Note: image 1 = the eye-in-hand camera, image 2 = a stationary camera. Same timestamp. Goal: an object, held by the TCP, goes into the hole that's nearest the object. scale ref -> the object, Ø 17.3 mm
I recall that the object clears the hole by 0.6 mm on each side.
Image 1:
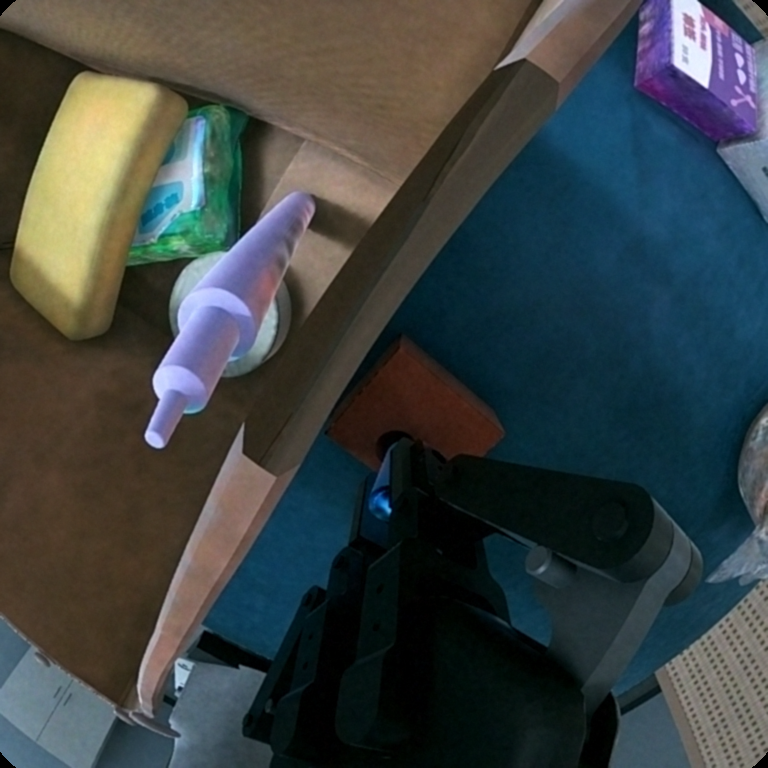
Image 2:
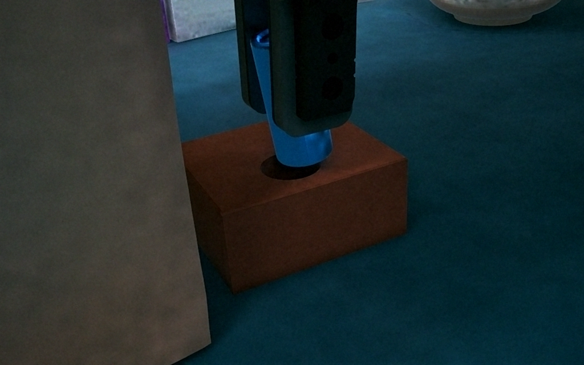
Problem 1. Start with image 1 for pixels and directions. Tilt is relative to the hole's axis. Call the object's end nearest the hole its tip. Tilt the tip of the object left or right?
Left
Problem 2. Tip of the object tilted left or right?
Right
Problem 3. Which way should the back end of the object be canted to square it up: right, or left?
It should be canted right.
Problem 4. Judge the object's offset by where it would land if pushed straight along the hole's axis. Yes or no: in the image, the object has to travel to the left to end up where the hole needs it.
Yes
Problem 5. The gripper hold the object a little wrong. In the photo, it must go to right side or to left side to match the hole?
Left side
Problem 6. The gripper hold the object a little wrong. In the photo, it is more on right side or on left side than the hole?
Right side
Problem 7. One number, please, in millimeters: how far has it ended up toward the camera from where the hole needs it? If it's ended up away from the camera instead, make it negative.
-3 mm
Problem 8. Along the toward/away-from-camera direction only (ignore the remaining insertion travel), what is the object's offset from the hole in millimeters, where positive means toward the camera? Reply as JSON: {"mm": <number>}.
{"mm": -3}
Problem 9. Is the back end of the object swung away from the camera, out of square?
No
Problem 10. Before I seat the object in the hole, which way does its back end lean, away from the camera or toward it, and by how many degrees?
Toward the camera, by 4 degrees.
